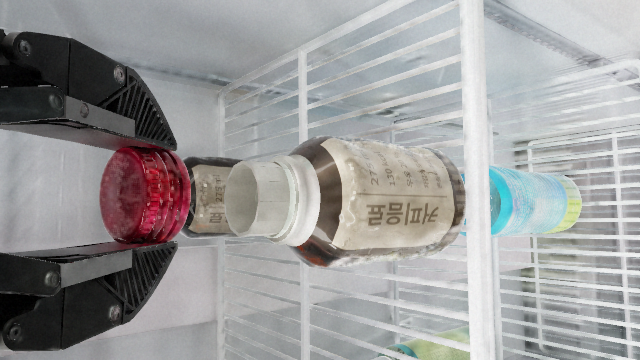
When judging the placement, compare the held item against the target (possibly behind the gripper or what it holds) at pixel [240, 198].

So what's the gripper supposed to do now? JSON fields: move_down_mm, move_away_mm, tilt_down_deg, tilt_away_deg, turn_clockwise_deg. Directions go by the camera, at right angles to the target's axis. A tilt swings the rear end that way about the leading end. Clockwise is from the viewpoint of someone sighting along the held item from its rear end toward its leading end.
{"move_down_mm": 0.6, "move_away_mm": -9.8, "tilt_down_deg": 0, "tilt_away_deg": 14, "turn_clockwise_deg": 0}
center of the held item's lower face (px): (165, 195)
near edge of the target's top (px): (260, 199)
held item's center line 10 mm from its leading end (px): (142, 195)
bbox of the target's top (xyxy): [223, 160, 260, 236]
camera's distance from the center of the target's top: 19.4 cm
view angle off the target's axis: 62 deg
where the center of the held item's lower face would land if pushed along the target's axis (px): (230, 197)
